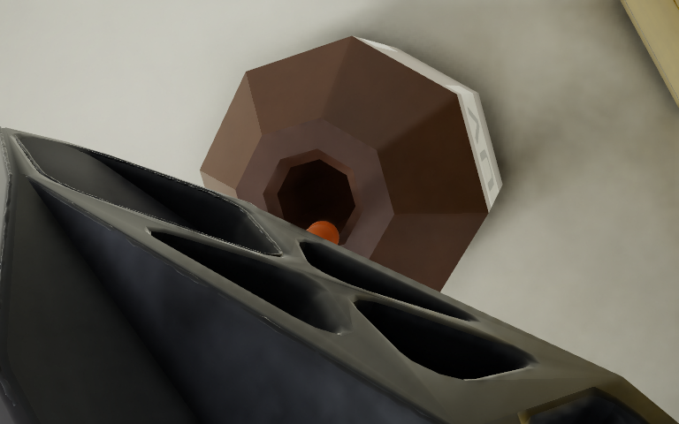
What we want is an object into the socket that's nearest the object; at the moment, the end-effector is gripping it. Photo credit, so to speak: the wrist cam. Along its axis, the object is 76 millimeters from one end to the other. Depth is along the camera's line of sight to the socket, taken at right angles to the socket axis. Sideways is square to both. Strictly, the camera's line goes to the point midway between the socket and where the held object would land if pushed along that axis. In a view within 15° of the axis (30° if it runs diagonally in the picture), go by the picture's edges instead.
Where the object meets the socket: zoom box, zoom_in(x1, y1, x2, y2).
zoom_in(130, 90, 430, 390)
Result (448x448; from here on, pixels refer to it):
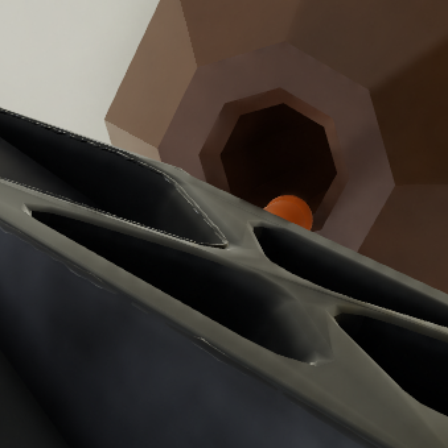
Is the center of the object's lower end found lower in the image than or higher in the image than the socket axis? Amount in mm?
5.1 mm lower
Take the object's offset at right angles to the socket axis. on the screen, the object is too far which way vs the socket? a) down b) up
a
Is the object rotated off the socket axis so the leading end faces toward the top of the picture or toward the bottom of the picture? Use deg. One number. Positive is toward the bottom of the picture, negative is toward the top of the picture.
0
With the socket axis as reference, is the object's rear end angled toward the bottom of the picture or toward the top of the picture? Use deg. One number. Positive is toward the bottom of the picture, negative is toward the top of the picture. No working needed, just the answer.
0
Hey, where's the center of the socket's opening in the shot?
(272, 166)
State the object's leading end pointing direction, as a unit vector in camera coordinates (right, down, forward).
[0.28, -0.16, 0.95]
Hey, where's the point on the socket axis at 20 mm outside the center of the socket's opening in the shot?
(191, 204)
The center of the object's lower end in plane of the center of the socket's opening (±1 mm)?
Yes
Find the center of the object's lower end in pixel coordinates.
(295, 215)
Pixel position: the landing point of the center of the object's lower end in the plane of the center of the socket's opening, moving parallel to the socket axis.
(297, 213)
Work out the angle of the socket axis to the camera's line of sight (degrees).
20
